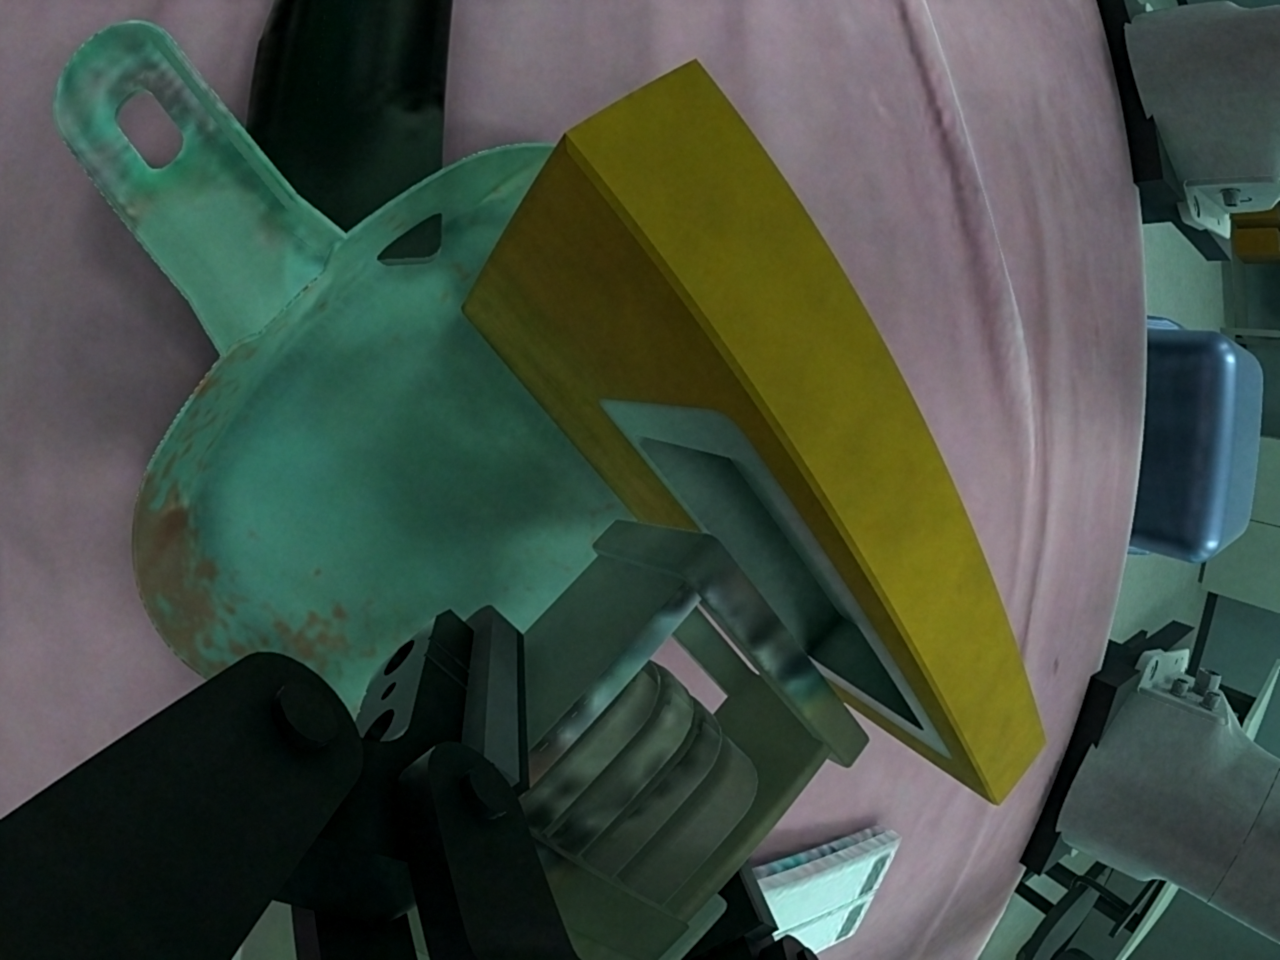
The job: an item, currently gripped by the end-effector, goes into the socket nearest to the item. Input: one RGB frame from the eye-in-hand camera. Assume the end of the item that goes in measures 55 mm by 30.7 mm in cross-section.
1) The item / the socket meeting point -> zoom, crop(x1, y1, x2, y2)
crop(370, 200, 1130, 960)
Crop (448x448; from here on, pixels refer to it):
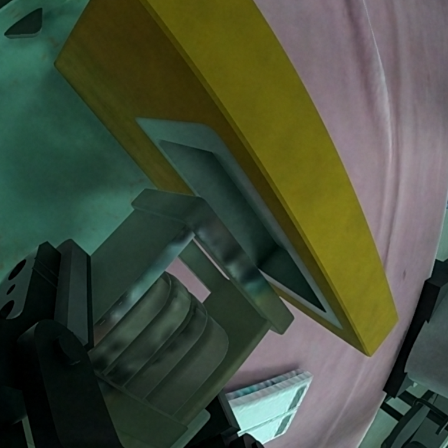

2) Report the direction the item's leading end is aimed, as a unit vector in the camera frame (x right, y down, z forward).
[0.65, -0.68, 0.34]

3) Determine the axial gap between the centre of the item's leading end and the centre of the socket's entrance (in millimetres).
7.1

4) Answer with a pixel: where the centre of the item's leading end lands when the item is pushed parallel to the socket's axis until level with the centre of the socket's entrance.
[240, 239]

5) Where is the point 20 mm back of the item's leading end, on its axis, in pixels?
[179, 309]

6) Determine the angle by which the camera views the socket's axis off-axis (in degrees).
78

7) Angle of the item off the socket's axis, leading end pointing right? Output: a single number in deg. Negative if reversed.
-6

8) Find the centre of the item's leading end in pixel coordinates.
[223, 256]

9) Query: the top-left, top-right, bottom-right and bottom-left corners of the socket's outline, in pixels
[153, 137], [221, 154], [328, 314], [257, 268]

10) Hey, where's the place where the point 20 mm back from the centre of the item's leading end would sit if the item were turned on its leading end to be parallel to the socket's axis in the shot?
[174, 304]

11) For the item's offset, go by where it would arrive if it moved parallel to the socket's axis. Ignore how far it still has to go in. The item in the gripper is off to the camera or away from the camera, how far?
Away from the camera, 14.6 mm.

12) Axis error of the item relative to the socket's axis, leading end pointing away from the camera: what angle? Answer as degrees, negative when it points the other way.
9

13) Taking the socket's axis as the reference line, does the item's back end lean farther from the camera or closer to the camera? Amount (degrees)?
9° closer

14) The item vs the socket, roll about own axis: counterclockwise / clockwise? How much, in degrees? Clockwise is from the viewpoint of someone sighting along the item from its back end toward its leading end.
1° counterclockwise
